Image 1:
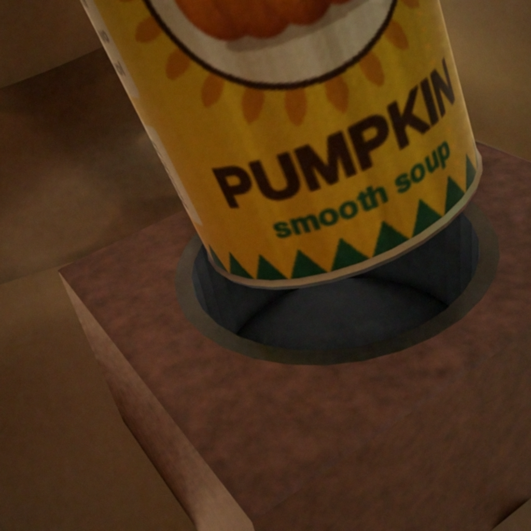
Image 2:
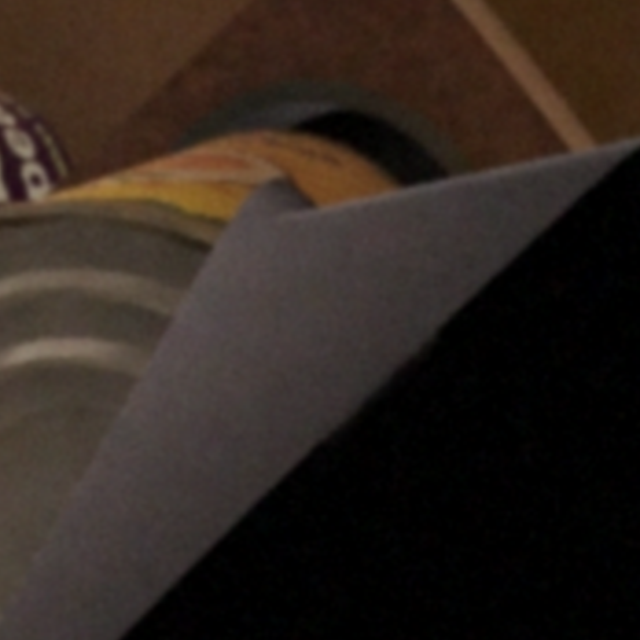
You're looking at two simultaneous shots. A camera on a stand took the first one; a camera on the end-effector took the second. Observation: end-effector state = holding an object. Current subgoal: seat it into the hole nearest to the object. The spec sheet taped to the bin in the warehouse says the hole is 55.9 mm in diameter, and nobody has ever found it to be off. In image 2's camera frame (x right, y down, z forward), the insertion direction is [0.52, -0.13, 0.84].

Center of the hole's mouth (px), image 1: (330, 250)
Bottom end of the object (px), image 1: (338, 202)
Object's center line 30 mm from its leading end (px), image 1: (283, 55)
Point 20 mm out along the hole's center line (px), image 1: (318, 161)
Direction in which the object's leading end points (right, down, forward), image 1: [0.37, 0.80, 0.48]
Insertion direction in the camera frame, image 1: [0.17, 0.80, 0.58]
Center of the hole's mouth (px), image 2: (308, 286)
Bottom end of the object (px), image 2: (272, 313)
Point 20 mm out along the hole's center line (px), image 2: (260, 303)
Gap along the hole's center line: 9 mm
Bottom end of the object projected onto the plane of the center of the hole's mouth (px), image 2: (293, 305)
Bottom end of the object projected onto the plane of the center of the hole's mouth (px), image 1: (343, 240)

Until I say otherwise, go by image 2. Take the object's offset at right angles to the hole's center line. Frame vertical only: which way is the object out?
Toward the bottom

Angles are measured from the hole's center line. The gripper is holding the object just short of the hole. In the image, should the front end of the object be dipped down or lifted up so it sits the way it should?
down

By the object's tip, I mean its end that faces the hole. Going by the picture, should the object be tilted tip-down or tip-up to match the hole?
tip-down

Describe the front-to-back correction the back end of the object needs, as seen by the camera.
Leaning away from the camera

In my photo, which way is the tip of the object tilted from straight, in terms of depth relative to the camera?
Away from the camera

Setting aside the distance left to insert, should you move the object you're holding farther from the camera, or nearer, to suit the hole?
Nearer

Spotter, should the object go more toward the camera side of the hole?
Yes
